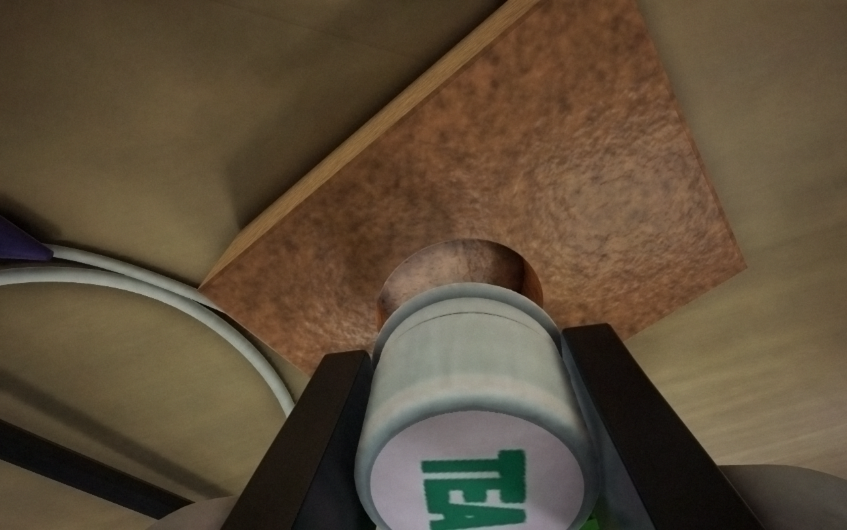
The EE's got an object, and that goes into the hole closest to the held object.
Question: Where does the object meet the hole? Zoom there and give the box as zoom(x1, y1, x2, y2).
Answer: zoom(240, 50, 720, 530)
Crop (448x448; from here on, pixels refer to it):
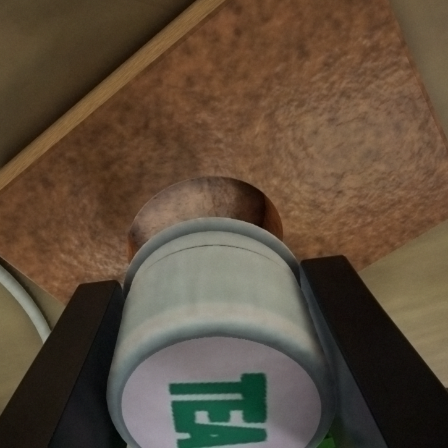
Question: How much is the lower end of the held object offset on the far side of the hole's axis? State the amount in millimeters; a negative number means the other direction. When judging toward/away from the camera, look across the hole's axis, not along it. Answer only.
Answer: -6.1
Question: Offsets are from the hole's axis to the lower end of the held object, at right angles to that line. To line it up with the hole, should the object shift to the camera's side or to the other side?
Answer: the other side
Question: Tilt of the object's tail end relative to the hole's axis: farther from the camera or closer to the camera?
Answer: closer
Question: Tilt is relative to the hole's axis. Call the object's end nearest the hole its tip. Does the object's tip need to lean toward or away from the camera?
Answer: It needs to lean toward the camera.
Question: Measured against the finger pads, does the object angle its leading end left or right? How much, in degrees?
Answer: 1° left
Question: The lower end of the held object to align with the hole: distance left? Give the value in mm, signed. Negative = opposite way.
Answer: -1.3
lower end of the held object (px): (212, 297)
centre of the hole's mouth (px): (205, 247)
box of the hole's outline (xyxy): [126, 175, 282, 307]
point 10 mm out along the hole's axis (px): (213, 274)
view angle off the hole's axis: 37°
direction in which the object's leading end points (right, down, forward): [0.06, -0.40, 0.92]
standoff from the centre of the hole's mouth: 23.3 mm
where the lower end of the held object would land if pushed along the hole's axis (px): (194, 229)
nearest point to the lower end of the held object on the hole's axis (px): (226, 318)
